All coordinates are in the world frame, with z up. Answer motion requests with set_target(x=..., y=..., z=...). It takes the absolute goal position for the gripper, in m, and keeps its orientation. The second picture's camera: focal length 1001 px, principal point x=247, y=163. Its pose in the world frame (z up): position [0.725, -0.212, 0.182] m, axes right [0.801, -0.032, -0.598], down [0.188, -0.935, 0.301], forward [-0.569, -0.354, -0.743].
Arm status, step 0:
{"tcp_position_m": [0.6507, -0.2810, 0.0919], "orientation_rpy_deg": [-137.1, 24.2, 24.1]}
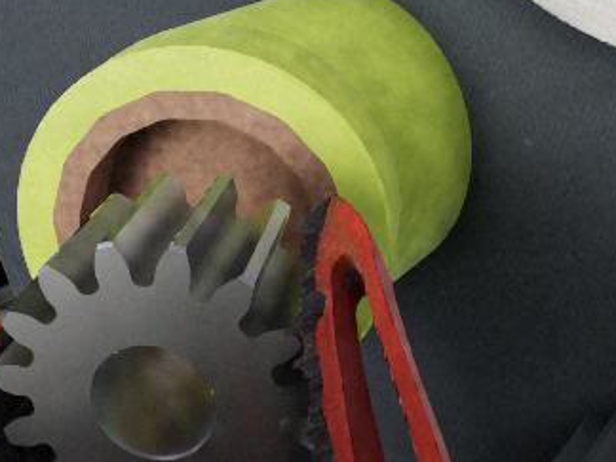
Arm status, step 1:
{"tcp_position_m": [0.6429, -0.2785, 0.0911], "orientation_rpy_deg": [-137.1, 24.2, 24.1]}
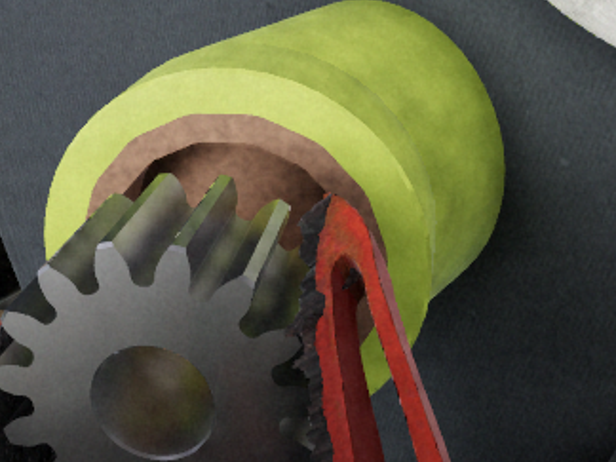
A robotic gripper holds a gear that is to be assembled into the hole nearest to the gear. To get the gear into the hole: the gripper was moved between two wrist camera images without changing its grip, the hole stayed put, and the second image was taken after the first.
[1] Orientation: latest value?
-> [-137.1, 24.2, 24.1]
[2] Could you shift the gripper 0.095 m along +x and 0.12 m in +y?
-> set_target(x=0.7379, y=-0.1585, z=0.0911)
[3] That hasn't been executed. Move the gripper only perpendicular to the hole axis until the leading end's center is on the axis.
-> set_target(x=0.6409, y=-0.2830, z=0.0922)
